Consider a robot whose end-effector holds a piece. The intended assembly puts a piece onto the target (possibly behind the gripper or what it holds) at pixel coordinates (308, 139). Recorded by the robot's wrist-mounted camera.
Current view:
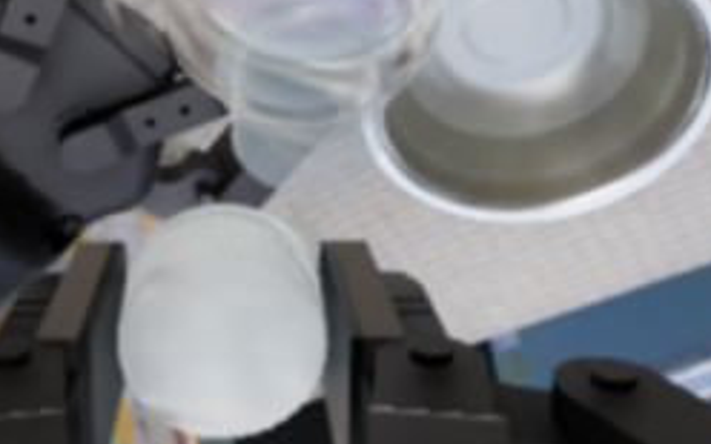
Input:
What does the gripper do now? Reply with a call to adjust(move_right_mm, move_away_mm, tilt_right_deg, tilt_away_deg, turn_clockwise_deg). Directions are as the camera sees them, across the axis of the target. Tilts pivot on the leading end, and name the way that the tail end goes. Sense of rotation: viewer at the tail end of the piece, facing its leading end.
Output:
adjust(13.6, -13.8, -1, 22, 0)
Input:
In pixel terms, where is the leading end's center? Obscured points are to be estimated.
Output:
(223, 295)
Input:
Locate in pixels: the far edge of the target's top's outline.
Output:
(306, 194)
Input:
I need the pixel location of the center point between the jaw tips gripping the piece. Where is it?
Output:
(223, 317)
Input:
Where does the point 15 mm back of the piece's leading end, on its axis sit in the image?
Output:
(220, 345)
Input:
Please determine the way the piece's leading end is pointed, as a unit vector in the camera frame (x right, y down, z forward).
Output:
[0.00, -0.29, 0.96]
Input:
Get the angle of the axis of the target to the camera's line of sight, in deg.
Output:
42 degrees
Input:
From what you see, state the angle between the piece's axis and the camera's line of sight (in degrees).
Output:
28 degrees
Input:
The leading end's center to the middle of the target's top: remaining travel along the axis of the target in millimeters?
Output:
21.1 mm
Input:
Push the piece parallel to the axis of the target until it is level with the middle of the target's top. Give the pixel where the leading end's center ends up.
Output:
(227, 199)
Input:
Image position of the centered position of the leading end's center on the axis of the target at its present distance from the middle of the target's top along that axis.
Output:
(313, 234)
